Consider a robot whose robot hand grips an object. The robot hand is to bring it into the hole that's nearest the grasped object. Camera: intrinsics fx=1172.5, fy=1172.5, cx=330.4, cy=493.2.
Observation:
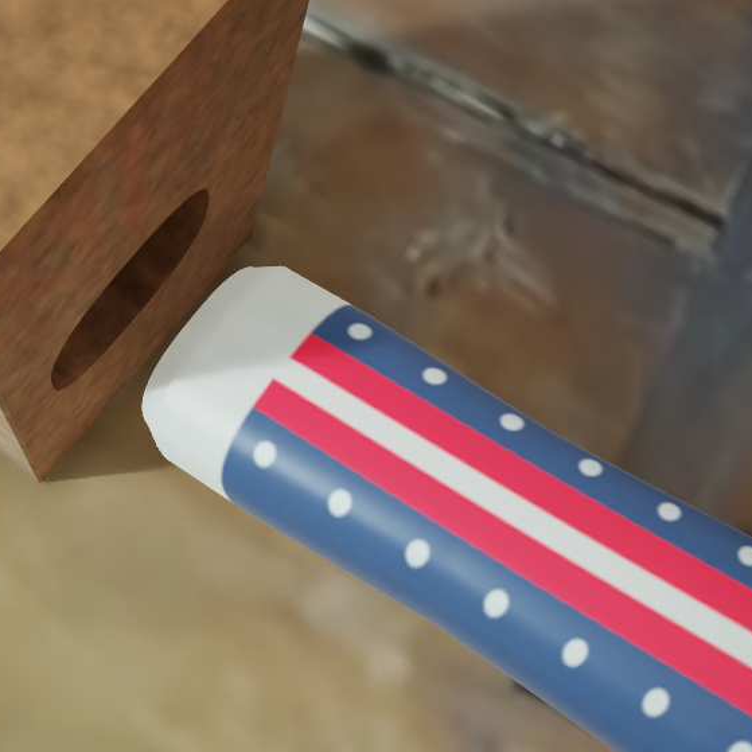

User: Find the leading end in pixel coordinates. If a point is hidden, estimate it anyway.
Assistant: x=199, y=346
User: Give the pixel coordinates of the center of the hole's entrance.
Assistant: x=132, y=291
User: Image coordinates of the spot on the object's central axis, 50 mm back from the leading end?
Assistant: x=502, y=537
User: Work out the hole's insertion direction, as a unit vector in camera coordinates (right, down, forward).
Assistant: [-0.79, -0.62, -0.03]
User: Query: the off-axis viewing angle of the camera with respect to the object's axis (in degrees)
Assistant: 63°
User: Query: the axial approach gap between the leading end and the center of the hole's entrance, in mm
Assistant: 12.8 mm
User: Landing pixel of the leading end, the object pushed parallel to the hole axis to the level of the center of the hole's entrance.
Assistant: x=126, y=289
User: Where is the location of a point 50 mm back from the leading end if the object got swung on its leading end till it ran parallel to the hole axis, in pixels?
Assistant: x=481, y=567
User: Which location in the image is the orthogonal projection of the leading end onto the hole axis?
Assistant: x=203, y=347
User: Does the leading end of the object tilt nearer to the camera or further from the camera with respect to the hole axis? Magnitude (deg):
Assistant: further, 19°
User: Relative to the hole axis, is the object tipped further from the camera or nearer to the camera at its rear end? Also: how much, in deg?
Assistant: nearer, 19°
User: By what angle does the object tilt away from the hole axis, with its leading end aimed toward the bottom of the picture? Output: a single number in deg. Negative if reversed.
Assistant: 5
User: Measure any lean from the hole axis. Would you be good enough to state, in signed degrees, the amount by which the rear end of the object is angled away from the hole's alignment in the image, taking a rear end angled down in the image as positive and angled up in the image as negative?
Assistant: -5°
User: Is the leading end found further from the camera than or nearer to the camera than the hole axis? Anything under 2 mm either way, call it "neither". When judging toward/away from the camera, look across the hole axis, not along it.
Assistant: nearer
